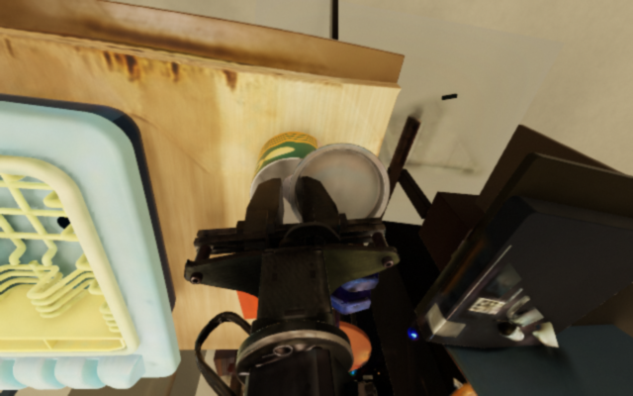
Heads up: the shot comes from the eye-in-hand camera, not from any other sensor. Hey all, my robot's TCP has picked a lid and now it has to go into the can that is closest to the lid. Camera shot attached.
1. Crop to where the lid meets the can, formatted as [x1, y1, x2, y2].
[180, 0, 470, 290]
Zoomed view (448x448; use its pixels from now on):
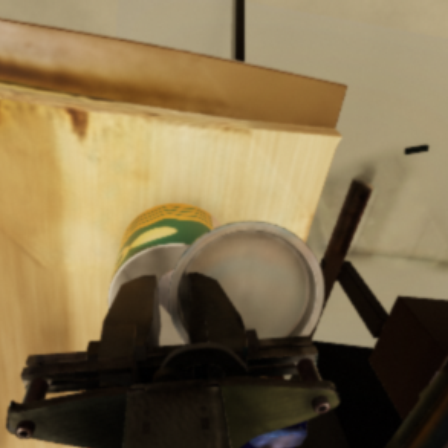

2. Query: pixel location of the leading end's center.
(244, 293)

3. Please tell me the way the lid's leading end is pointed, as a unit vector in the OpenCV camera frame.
[-0.07, -0.35, 0.93]

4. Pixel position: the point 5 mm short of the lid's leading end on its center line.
(246, 297)

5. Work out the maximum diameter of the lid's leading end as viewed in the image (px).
132

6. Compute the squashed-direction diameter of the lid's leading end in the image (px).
122

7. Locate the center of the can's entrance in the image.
(176, 305)

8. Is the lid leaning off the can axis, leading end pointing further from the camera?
yes

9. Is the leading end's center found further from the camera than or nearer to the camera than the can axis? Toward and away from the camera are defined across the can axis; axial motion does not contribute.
nearer

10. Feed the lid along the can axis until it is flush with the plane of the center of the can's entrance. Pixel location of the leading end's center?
(241, 281)

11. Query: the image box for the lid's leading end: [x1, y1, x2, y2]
[178, 228, 309, 352]

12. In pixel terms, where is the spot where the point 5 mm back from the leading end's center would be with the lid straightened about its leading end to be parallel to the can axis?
(246, 299)
